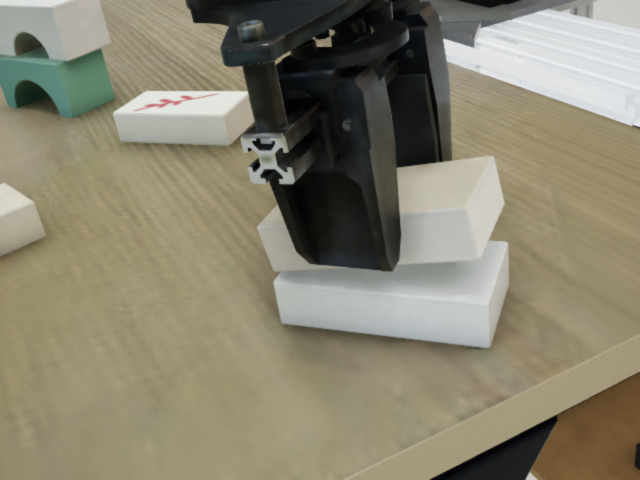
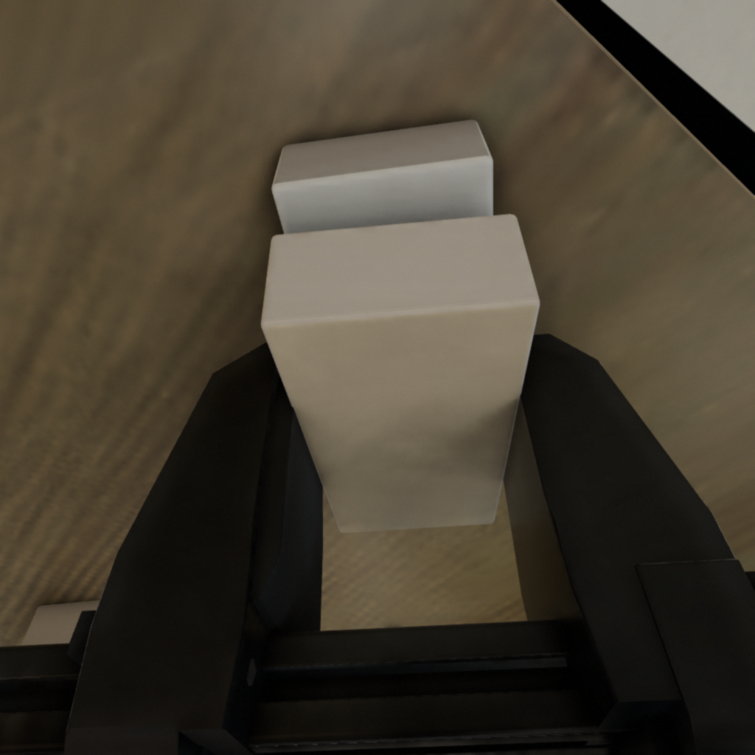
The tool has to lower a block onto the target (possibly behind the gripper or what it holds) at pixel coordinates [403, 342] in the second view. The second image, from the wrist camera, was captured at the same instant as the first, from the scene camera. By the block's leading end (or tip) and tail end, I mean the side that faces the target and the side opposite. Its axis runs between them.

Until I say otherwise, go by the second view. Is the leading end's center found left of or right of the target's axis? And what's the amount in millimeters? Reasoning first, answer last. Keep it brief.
Leading end at (404, 372), target at (403, 342)
Gap along the axis ≈ 7.0 mm
Pushed straight on, it lands at (402, 344)
Its miss has a component of 1.5 px left
Scale that way ≈ 5.89 px/mm
Offset = 1.5 / 5.89 = 0.3 mm
=> Left, 0.3 mm

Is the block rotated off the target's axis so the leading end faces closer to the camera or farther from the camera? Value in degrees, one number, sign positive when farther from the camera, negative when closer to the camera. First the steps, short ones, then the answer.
If it were straight, the block would be seen about 42° from end-on
It's seen about 53° from end-on
Its tail end leans 53 - 42 = 11° farther from the camera, so its leading end points closer to the camera
=> -11

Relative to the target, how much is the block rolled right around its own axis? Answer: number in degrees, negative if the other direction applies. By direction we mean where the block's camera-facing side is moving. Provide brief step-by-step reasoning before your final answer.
Across its leading end, its midline runs from (313, 378) to (496, 365)
Matched to the target, that would run from (314, 381) to (496, 362)
So it's rolled about 3° right
=> 3

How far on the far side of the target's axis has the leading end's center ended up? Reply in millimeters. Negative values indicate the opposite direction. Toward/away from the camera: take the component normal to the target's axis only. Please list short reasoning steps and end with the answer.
The second view: leading end at (404, 372), target at (403, 342)
The first view: leading end at (387, 239), target at (390, 261)
Let g be the gap along the axis, d the offset away from the second view's camera, and s the offset to the right in the second view
s ≈ -0.3 mm
In the second view it looks 4.8 mm out along the axis: 0.64 g + 0.77 d = 4.8
In the first view it looks -0.4 mm across the axis (right is positive): -0.93 d - 0.37 s = -0.4
Solving: g = 6.8 mm, d = 0.5 mm
=> 0.5
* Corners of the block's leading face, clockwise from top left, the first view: (314, 221), (505, 203), (480, 261), (272, 273)
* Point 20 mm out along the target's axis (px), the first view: (384, 197)
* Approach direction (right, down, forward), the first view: [0.14, 0.86, 0.50]
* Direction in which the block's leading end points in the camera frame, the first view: [0.30, 0.86, 0.41]
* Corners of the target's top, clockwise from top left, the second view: (267, 184), (495, 152), (494, 446), (345, 461)
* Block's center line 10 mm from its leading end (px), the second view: (408, 424)
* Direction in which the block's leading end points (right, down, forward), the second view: [-0.03, -0.80, 0.59]
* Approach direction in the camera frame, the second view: [-0.02, -0.68, 0.73]
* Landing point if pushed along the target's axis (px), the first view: (389, 260)
